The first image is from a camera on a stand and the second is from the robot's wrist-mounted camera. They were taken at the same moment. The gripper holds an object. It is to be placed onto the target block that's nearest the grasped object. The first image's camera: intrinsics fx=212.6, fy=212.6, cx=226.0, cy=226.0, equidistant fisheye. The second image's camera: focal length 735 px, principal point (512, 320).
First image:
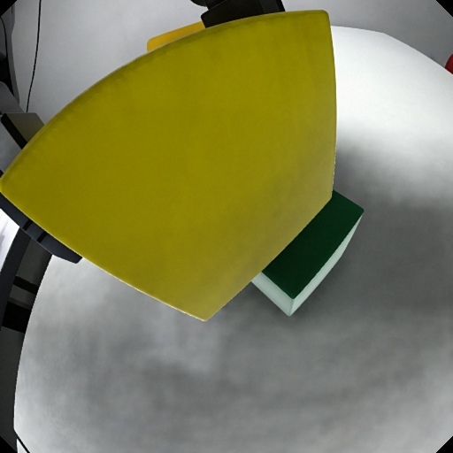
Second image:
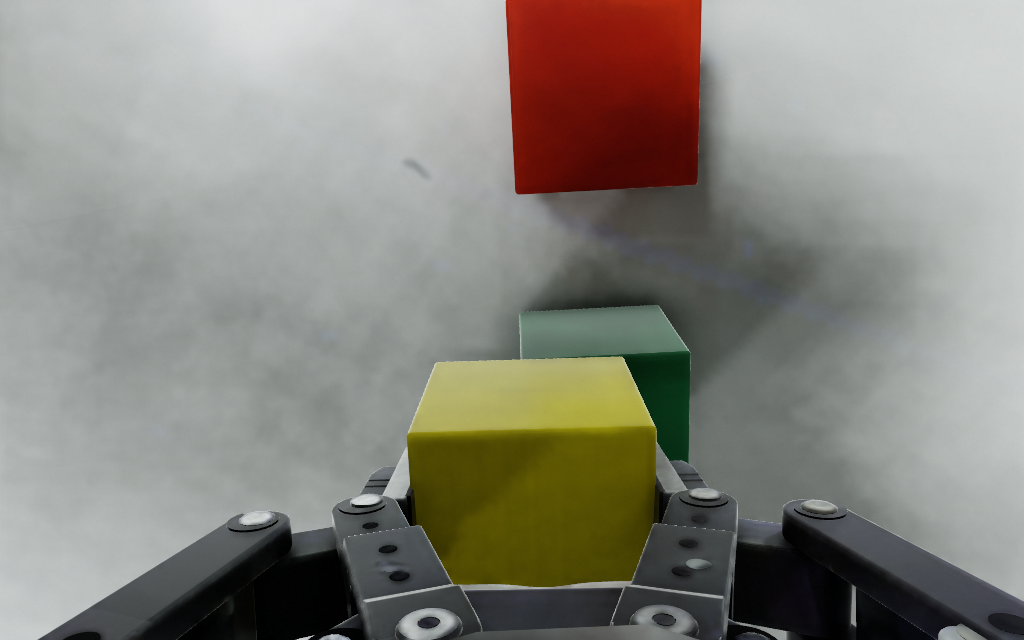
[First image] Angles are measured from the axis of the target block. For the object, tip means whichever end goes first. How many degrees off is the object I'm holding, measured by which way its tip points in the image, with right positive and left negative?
2.8°

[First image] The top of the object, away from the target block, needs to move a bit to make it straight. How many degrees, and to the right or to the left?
2.8° to the right

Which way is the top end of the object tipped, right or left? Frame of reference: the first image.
It's tipped left.

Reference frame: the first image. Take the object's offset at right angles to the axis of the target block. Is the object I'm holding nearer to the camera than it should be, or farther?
It's nearer than it should be.

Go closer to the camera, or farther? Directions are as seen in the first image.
Farther.

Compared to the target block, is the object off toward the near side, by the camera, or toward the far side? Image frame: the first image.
Toward the near side, 7.0 mm.

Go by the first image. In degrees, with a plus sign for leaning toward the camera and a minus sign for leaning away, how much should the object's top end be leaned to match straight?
+2.7°

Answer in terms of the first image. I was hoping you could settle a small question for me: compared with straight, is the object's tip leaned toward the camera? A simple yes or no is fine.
Yes

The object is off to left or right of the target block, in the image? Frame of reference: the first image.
Left
